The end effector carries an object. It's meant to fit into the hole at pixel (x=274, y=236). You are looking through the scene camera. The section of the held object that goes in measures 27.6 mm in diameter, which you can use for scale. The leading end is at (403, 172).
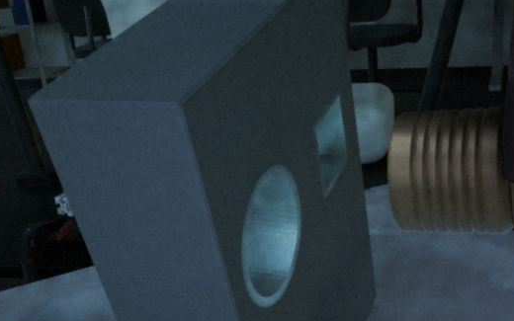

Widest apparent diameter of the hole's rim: 122 px
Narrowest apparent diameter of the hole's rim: 49 px
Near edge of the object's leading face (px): (386, 167)
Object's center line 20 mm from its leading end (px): (494, 170)
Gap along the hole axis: 32.5 mm
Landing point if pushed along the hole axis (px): (274, 164)
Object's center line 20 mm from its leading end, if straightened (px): (494, 178)
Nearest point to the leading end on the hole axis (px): (399, 250)

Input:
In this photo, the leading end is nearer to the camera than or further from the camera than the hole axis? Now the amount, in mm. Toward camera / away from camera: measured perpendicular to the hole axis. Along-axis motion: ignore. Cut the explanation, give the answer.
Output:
Nearer, 3.5 mm

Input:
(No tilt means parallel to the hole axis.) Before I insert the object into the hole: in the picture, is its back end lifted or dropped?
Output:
Lifted

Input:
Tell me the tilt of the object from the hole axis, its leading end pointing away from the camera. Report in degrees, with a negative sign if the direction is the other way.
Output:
+1

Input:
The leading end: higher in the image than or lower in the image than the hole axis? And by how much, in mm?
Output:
Higher, 18.2 mm
